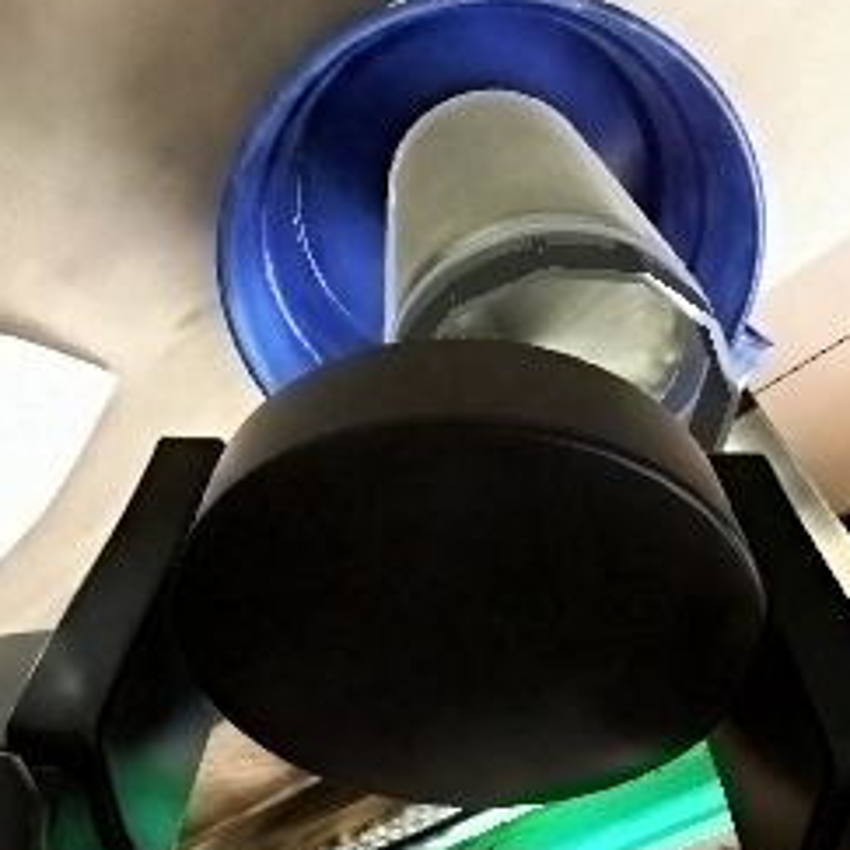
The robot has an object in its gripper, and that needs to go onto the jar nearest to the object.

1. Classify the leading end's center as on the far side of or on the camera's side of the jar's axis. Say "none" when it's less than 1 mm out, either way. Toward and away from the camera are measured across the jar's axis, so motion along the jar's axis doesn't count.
Camera's side
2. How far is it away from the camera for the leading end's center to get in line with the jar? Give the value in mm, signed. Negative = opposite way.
5.9
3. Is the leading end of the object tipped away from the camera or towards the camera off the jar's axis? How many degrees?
Away, 0.9 degrees
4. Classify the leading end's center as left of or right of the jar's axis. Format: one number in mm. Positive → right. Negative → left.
-14.1
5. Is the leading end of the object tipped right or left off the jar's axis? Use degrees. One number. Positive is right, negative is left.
2.9
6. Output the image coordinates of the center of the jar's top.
(565, 425)
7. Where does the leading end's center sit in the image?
(464, 552)
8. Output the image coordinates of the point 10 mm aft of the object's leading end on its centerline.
(464, 630)
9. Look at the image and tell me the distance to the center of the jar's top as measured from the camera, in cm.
10.5 cm
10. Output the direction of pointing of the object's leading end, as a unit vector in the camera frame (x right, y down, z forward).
[0.02, -0.55, 0.84]
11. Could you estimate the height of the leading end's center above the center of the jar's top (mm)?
26.3 mm
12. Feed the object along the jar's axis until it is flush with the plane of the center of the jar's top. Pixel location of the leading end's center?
(452, 408)
